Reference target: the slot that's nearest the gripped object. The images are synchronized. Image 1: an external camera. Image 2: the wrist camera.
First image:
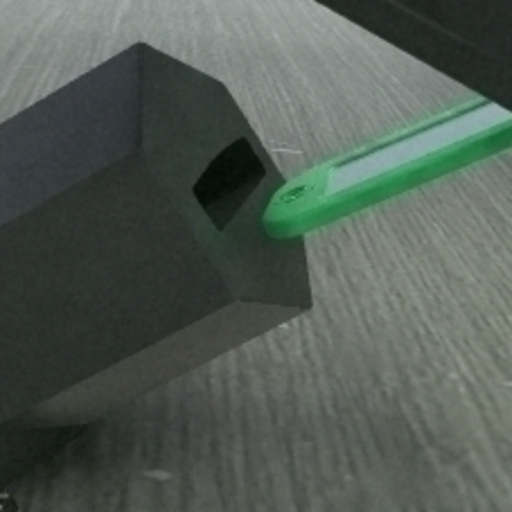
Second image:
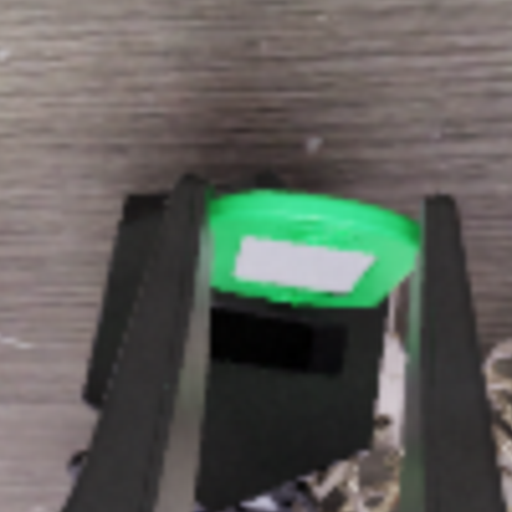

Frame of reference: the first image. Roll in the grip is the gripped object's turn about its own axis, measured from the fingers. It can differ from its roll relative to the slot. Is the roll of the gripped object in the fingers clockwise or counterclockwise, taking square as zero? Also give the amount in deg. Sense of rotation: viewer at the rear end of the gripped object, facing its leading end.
2.1° clockwise
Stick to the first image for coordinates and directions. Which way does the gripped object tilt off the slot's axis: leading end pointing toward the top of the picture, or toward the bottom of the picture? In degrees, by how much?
5.5° up
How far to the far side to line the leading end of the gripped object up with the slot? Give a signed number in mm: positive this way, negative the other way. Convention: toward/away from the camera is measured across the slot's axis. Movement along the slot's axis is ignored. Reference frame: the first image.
3.0
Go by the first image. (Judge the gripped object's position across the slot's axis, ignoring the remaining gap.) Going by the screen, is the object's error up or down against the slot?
The error is down on the screen.
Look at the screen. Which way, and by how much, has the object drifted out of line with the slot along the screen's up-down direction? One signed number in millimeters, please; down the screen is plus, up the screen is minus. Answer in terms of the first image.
+6.5 mm
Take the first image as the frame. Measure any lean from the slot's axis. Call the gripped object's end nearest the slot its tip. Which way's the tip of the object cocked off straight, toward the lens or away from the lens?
Toward
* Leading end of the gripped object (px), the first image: (269, 213)
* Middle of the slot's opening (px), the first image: (231, 178)
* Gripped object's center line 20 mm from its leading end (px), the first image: (410, 154)
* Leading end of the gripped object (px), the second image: (284, 291)
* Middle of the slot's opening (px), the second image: (242, 335)
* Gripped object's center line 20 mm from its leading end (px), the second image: (298, 264)
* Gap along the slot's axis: 3.3 mm
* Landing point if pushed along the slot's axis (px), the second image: (281, 292)
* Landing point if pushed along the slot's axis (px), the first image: (248, 225)
